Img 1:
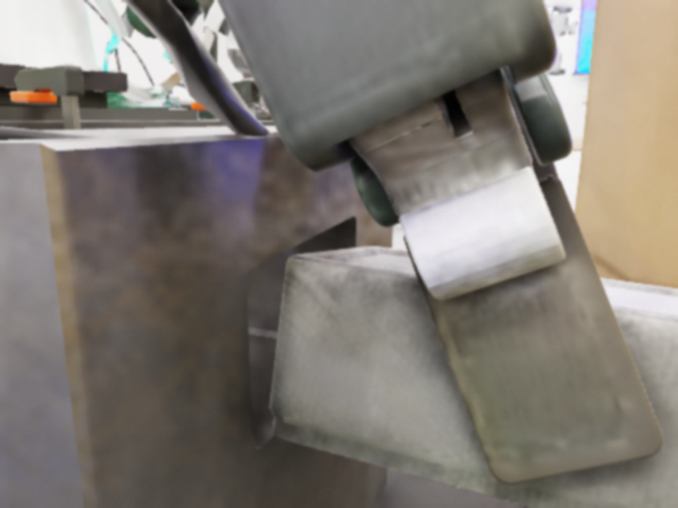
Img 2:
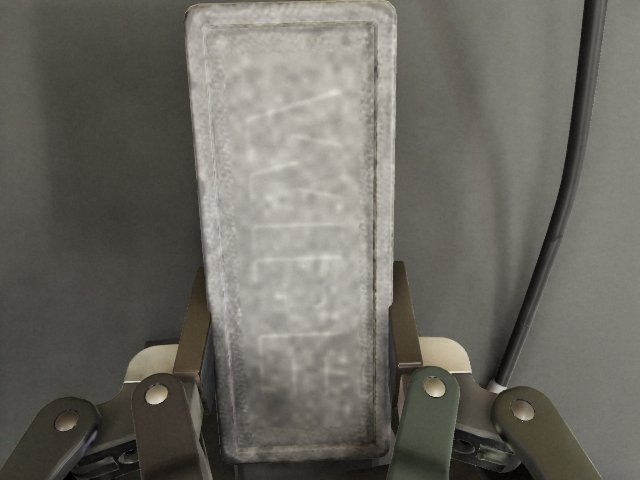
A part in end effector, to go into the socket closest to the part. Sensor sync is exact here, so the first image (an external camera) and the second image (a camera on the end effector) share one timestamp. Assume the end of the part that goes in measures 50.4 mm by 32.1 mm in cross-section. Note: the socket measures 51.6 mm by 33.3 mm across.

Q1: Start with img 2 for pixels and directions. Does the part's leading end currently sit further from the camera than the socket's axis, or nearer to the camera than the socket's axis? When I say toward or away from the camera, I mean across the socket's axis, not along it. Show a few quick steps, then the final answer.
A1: Img 2: leading end at [306, 431], socket at [314, 438]
Img 1: leading end at [324, 322], socket at [313, 315]
Let g be the gap along the axis, d the offset away from img 2's camera, and s the offset to the right in img 2
s ≈ -2.4 mm
In img 2 it looks 2.1 mm out along the axis: 0.77 g + 0.63 d + 0.01 s = 2.1
In img 1 it looks 1.0 mm across the axis (down is positive): 0.98 d + 0.2 s = 1.0
Solving: g = 1.5 mm, d = 1.5 mm
Answer: further

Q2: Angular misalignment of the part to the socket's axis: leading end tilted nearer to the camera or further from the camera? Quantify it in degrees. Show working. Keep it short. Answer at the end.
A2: Leading end at [306, 431]
50 mm back along its center line: [300, 286]
If it were straight, that would be at [302, 289]
The difference has a component of 3.9 px further from the camera
At about 1.37 px/mm, that's 3.9 / 1.37 = 2.8 mm
Its rear end leans asin(2.8 / 50) = 3° that way, so its leading end points nearer to the camera
Answer: 3 degrees nearer

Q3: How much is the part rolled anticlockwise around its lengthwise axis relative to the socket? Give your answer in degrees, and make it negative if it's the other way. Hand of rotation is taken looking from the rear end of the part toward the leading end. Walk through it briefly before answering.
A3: Across its leading end, its midline runs from [231, 434] to [381, 429]
Matched to the socket, that would run from [231, 443] to [378, 421]
So it's rolled about 11° clockwise
Answer: -11

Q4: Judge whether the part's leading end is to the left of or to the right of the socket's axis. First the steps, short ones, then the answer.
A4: Leading end at [306, 431], socket at [314, 438]
Gap along the axis ≈ 1.4 mm
Pushed straight in, it lands at [306, 435]
Its miss has a component of 7.5 px to the left
Scale that way ≈ 3.1 px/mm
Offset = 7.5 / 3.1 = 2.4 mm
Answer: left

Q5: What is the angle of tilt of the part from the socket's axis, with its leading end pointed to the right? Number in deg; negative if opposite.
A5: 1

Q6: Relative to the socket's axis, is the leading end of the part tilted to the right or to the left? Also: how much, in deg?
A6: 1 degree right
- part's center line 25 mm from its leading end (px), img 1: [444, 345]
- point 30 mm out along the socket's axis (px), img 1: [462, 335]
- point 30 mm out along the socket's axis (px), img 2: [312, 356]
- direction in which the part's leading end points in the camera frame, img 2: [0.03, 0.96, 0.26]
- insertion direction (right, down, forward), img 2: [0.01, 0.95, 0.32]
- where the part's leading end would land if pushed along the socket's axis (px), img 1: [317, 321]

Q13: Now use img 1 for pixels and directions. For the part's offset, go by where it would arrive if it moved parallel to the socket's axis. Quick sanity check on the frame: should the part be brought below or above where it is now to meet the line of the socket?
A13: Above

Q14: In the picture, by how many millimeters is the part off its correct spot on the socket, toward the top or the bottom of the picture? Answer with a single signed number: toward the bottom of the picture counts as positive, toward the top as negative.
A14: +1.0 mm
